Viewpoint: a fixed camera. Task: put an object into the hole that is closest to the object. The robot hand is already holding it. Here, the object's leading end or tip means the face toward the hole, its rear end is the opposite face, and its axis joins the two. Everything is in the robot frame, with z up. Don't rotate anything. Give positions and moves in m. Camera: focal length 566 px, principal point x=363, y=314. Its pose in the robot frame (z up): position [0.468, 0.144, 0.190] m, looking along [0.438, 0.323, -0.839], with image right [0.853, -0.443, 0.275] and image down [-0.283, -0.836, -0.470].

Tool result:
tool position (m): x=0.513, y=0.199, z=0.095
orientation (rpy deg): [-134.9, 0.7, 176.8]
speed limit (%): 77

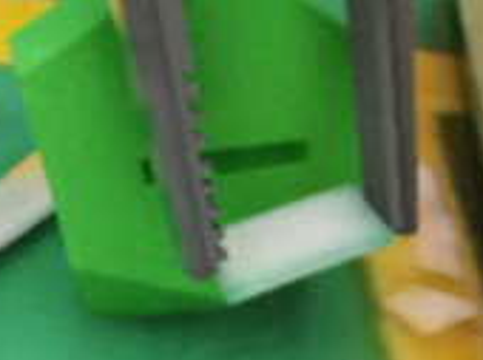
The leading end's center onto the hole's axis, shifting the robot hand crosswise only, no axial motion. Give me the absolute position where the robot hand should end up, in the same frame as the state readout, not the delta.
x=0.509, y=0.200, z=0.097
